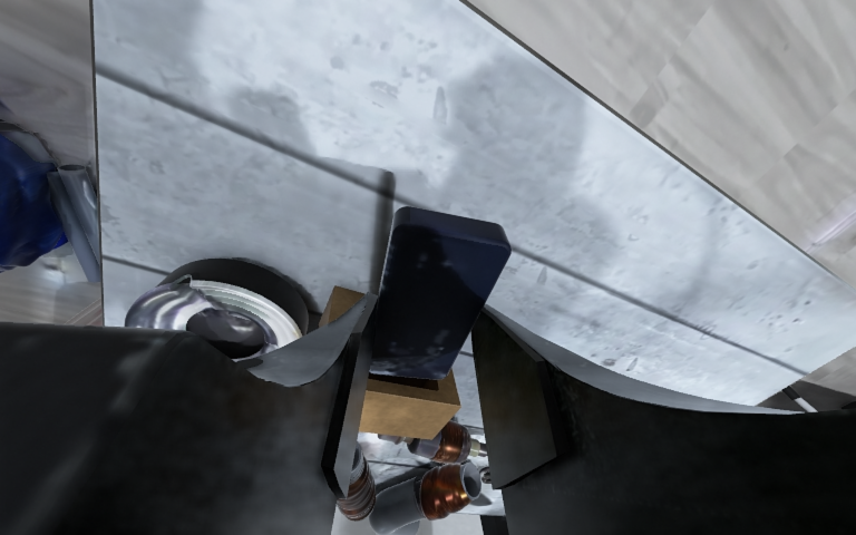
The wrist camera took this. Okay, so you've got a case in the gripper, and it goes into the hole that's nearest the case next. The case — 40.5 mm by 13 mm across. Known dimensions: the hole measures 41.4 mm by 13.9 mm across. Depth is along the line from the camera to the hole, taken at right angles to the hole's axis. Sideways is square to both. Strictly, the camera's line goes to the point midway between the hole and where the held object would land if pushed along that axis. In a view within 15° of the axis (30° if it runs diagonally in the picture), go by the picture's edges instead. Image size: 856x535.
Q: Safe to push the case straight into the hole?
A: Not yet. Swing the case's back end 8 degrees to the right and 13 degrees away from the viewer, pivoting on its leading end. Turn it 4 degrees anticlockwise, as seen from its back end. Then slide it straight in.
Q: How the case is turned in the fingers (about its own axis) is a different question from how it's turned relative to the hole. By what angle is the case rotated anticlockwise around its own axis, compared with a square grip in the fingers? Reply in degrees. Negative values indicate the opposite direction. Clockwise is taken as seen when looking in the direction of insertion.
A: 1
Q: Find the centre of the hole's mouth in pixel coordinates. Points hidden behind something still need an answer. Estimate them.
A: (401, 372)
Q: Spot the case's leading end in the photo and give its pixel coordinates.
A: (405, 366)
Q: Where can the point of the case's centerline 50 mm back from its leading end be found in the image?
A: (429, 299)
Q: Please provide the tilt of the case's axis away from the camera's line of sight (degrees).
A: 33 degrees
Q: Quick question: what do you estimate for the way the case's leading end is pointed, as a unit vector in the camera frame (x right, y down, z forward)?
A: [-0.24, 0.75, 0.62]
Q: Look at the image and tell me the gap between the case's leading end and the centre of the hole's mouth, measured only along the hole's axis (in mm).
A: 4.9 mm
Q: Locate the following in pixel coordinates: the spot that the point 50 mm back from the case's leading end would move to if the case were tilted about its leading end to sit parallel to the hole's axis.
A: (454, 294)
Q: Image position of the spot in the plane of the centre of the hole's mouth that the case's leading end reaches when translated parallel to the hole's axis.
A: (401, 372)
